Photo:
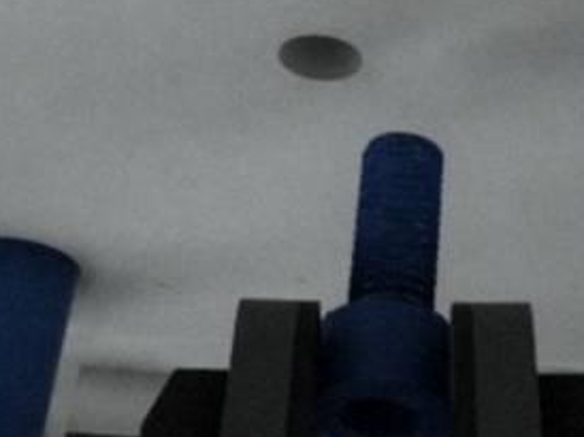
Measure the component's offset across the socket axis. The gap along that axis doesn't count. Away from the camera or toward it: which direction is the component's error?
Toward the camera.

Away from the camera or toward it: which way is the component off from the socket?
toward

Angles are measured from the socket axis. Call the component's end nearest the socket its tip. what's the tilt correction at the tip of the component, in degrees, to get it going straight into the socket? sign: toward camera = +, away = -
+10°

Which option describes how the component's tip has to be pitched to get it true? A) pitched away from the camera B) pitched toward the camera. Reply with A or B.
B

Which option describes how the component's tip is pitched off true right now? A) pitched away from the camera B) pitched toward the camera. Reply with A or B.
A

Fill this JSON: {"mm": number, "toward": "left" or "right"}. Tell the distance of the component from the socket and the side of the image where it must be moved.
{"mm": 10, "toward": "left"}

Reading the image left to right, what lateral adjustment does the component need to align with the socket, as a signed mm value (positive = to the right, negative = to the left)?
-10 mm

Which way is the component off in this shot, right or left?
It's off to the right.
